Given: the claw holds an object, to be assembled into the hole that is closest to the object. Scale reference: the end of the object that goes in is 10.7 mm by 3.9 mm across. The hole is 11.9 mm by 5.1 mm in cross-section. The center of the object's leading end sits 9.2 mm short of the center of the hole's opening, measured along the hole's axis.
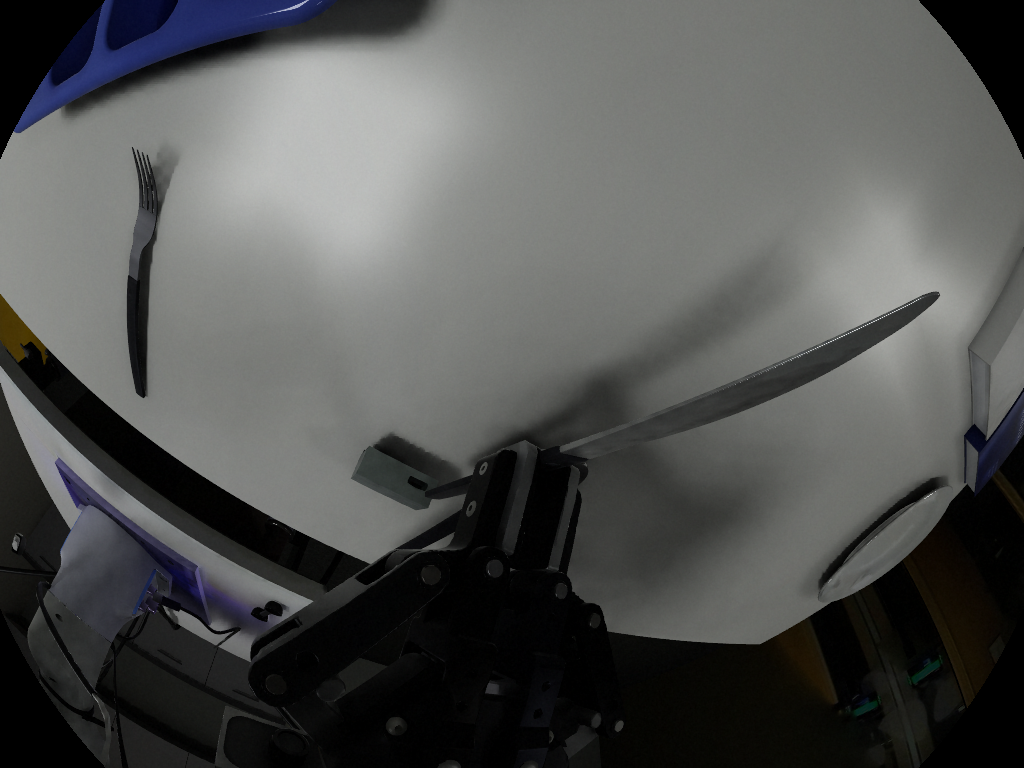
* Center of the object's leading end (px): (432, 495)
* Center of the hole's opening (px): (417, 483)
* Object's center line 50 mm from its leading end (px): (476, 483)
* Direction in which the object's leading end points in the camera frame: [-0.57, 0.35, 0.75]
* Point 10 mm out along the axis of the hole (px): (422, 481)
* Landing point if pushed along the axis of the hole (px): (427, 497)
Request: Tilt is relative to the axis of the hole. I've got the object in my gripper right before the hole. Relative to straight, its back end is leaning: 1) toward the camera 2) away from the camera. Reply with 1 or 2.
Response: 2
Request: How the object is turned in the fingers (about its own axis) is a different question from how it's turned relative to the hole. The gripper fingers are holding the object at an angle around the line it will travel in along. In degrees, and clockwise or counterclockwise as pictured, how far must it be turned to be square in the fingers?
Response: 16 degrees, clockwise
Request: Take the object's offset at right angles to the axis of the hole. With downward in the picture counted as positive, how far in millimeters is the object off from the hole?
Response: +8.9 mm
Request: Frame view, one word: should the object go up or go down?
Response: up
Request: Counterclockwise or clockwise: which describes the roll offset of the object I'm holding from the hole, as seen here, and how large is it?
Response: Counterclockwise, 16°.
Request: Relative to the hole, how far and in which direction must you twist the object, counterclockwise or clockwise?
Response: Twist it 16° clockwise.
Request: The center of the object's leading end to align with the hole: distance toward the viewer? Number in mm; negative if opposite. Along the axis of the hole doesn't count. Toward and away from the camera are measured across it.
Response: 2.8
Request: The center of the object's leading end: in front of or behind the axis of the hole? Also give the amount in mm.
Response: Behind, 2.8 mm
